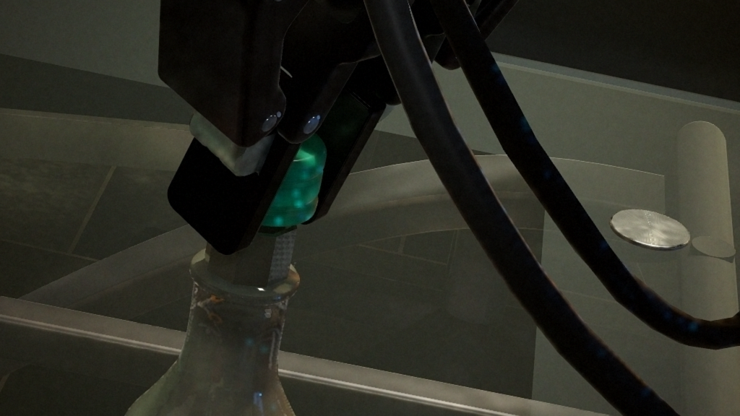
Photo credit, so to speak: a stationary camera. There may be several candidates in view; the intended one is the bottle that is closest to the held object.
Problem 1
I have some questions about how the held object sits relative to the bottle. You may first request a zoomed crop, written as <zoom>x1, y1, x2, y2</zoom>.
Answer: <zoom>160, 120, 330, 290</zoom>
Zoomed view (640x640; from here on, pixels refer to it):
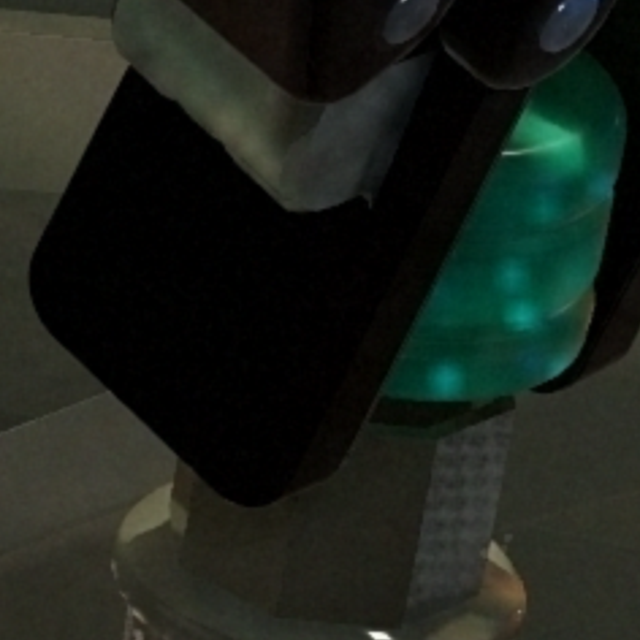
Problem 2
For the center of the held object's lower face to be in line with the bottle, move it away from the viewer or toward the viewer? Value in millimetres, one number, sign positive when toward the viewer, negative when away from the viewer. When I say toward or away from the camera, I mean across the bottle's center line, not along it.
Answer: -3.3
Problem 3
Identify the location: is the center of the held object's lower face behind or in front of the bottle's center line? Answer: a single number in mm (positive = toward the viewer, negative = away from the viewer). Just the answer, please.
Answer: 3.3
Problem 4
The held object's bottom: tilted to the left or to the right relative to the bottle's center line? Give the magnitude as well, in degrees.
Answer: left, 1 degree
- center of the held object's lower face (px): (381, 305)
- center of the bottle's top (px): (358, 362)
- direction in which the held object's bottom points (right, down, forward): [-0.20, 0.88, 0.44]
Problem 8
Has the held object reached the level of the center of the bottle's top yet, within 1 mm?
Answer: no
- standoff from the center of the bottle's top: 5.7 mm
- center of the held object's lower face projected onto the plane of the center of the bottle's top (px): (366, 387)
